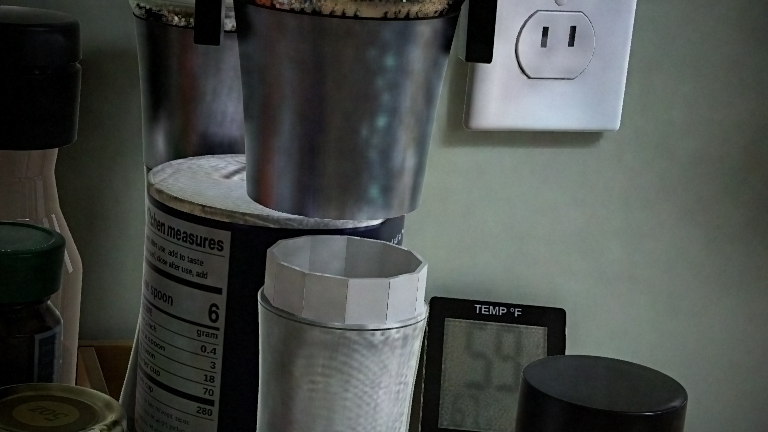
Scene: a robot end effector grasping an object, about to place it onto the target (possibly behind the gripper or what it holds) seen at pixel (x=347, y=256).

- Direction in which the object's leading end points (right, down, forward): [-0.07, 0.96, 0.27]
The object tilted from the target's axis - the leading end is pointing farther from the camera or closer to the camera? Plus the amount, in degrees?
Farther, 2°
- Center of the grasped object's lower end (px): [333, 196]
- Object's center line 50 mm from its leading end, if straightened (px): [349, 15]
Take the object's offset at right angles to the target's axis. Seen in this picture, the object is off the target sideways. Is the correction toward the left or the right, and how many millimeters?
Toward the right, 5.2 mm
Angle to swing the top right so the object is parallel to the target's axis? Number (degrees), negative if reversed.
1
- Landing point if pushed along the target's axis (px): [329, 249]
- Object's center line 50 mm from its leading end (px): [345, 15]
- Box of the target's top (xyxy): [267, 235, 426, 279]
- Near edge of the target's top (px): [346, 279]
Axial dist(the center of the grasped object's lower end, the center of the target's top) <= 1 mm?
No
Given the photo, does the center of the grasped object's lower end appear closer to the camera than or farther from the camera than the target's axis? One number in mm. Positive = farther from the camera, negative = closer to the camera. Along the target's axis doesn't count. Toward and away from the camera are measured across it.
5.5
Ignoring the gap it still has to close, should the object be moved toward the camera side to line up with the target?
Yes
